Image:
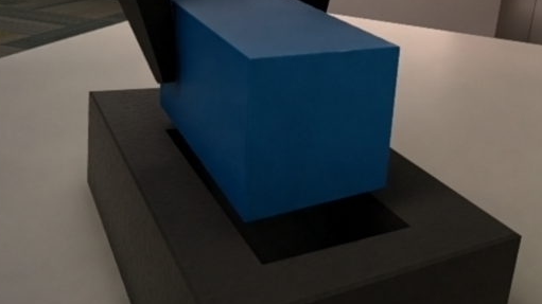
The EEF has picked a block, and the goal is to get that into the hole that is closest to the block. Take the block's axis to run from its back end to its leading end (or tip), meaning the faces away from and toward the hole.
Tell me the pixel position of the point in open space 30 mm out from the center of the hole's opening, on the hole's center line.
(283, 76)
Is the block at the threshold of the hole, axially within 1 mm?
no
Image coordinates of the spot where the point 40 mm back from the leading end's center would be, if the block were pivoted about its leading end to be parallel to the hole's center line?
(271, 14)
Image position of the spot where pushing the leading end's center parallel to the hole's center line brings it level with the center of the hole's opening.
(258, 159)
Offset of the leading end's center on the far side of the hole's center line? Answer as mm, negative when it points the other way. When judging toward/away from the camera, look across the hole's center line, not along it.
9
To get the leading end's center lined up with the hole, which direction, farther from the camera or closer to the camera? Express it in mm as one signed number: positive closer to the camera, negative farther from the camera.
9
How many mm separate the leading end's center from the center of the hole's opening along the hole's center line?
6 mm
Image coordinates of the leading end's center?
(259, 141)
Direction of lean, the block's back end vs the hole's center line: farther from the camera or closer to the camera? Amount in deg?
closer, 2°
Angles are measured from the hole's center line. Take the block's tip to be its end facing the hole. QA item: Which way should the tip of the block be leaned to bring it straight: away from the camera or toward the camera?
The tip should be leaned 2° toward the camera.
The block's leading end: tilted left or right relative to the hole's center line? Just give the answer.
right
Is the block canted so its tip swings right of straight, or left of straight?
Right
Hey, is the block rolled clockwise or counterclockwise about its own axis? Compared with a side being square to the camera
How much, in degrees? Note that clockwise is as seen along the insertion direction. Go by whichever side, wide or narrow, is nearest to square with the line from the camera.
counterclockwise, 23°
